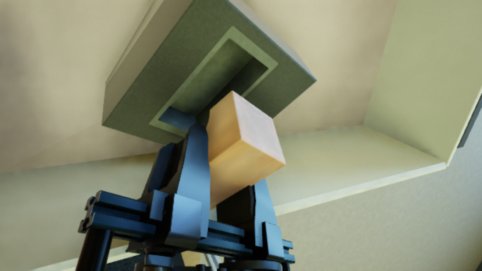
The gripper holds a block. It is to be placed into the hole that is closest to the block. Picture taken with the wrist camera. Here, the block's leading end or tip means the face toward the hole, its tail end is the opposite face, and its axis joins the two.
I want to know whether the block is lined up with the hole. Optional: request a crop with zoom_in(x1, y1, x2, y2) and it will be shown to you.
zoom_in(40, 0, 260, 220)
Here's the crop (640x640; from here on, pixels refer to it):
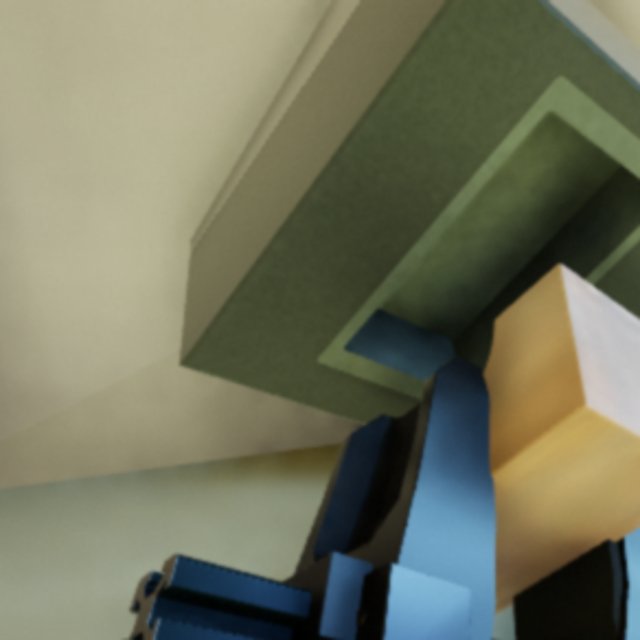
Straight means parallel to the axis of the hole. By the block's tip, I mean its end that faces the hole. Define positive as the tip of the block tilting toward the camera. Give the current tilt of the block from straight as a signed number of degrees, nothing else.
-2
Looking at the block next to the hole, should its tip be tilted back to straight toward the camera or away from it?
Its tip should be tilted back toward the camera.
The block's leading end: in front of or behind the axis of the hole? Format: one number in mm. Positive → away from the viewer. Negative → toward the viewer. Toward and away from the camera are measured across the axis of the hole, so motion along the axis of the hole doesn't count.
10
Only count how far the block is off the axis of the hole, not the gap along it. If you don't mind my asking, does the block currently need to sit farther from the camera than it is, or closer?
closer
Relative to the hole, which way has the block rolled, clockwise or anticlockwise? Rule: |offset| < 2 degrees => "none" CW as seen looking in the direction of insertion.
none
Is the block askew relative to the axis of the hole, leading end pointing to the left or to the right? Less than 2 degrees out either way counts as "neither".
Right
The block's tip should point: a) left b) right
a
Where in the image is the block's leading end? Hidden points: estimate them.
[501, 401]
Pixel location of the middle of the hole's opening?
[500, 275]
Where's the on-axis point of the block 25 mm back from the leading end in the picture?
[511, 518]
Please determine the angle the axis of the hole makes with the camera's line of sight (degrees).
41 degrees
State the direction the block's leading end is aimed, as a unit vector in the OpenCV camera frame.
[-0.14, -0.75, 0.65]
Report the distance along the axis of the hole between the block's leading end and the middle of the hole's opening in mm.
22 mm
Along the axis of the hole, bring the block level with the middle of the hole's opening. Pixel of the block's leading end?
[480, 320]
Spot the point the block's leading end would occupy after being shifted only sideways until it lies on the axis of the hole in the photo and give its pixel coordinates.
[525, 356]
